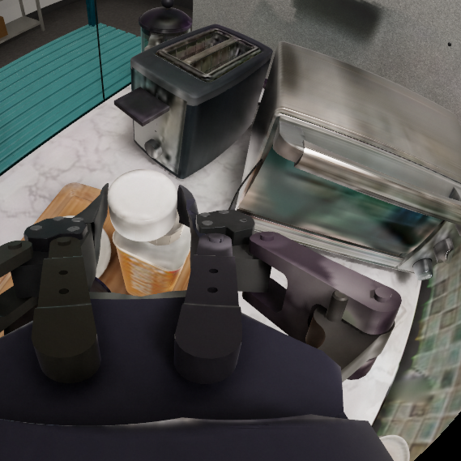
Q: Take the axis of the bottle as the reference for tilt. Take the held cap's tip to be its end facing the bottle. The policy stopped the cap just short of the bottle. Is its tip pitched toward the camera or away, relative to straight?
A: Its tip is pitched toward the camera.
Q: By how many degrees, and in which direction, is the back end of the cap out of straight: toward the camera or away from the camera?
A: 7°, away from the camera
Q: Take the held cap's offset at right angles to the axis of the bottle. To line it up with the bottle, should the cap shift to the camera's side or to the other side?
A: the other side
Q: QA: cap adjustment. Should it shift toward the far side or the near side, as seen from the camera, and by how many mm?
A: Far side, 13.9 mm
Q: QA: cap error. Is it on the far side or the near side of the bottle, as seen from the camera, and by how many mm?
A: Near side, 13.9 mm
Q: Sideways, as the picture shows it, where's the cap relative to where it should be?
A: Too far left
